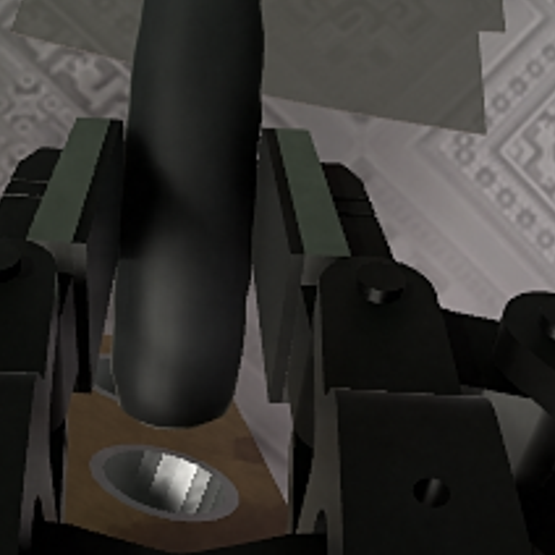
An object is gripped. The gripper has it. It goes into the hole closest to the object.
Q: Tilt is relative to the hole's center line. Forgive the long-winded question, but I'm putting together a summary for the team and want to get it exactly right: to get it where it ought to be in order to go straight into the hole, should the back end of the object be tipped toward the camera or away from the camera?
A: Away

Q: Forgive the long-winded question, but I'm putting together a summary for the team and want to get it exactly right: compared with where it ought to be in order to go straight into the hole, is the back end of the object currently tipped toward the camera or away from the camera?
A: Toward

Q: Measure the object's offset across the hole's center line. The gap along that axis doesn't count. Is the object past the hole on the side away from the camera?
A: Yes

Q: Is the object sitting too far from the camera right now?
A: Yes

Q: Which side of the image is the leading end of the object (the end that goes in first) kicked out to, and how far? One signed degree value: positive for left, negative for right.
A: -13°

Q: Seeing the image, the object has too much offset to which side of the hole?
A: The left
